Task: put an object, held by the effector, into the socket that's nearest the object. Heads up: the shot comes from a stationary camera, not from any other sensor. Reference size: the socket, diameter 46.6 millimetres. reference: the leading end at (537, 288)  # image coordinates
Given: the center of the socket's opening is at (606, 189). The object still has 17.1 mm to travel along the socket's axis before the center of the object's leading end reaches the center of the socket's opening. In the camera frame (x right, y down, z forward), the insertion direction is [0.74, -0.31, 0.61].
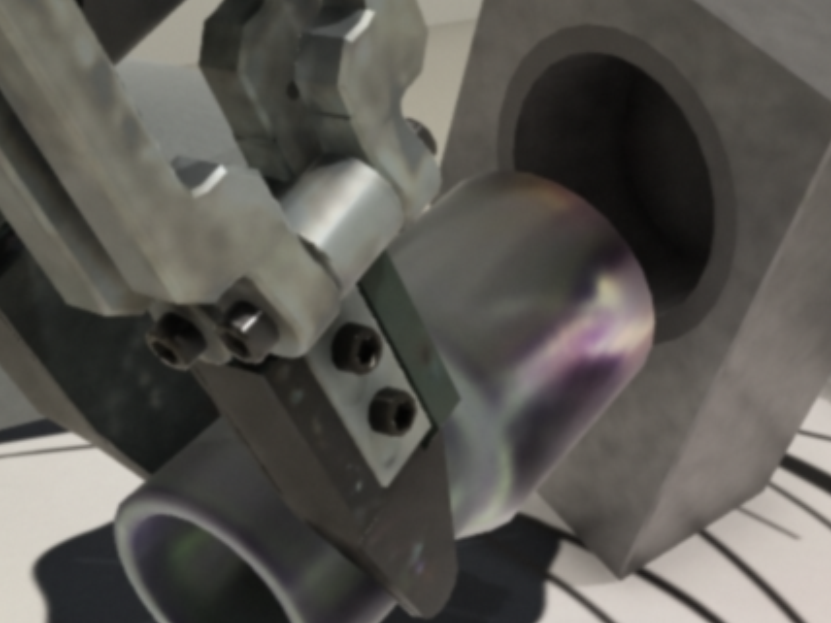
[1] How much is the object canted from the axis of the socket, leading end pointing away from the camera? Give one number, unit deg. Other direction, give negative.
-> 8
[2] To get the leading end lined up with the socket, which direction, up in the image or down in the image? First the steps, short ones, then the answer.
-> Leading end at (537, 288), socket at (606, 189)
Gap along the axis ≈ 17.1 mm
Pushed straight in, it lands at (609, 259)
Its miss has a component of 65.3 px down in the image
Scale that way ≈ 5.84 px/mm
Offset = 65.3 / 5.84 = 11.2 mm
Answer: Up
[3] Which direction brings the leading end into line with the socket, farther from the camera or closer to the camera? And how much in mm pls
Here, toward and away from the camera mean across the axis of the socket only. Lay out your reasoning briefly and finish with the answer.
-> Leading end at (537, 288), socket at (606, 189)
Gap along the axis ≈ 17.1 mm
Pushed straight in, it lands at (609, 259)
Its miss has a component of 22.5 px farther from the camera
Scale that way ≈ 3.97 px/mm
Offset = 22.5 / 3.97 = 5.7 mm
Answer: Closer, 5.7 mm
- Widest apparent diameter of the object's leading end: 260 px
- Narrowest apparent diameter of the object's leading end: 180 px
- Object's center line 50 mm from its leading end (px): (352, 466)
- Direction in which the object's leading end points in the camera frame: [0.53, -0.51, 0.67]
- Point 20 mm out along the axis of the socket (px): (520, 221)
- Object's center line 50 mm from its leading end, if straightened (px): (284, 391)
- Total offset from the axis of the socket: 12.6 mm
